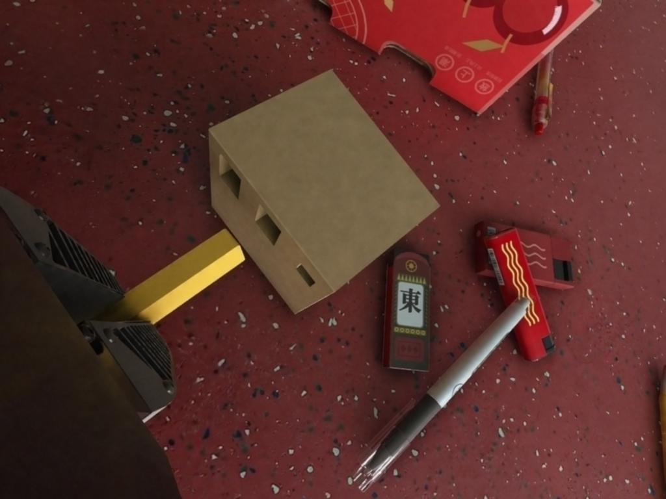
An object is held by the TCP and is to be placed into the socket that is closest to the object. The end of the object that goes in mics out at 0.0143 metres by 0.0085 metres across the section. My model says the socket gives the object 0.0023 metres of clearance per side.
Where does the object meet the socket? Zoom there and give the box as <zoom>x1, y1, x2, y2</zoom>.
<zoom>110, 160, 350, 400</zoom>
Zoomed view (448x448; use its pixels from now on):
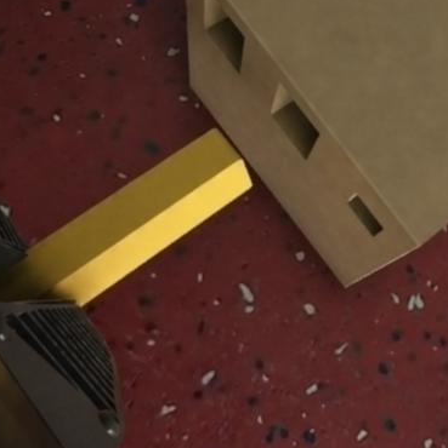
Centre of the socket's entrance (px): (293, 123)
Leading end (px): (235, 157)
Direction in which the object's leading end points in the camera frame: [0.76, -0.58, 0.31]
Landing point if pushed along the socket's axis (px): (293, 119)
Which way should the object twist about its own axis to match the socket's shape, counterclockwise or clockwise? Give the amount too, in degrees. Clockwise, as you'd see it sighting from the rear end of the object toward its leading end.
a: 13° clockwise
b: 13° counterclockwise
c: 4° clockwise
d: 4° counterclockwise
a
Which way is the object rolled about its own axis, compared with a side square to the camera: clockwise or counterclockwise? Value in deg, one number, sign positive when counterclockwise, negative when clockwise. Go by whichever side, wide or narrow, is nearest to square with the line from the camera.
25
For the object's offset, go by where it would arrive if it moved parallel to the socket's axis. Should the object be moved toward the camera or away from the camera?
away from the camera
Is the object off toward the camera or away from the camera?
toward the camera
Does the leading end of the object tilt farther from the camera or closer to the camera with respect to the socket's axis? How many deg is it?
Closer, 5°
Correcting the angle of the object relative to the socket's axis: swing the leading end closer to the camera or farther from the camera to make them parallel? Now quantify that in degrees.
Farther, 5°
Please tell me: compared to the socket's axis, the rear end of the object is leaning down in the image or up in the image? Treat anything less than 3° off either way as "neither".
neither
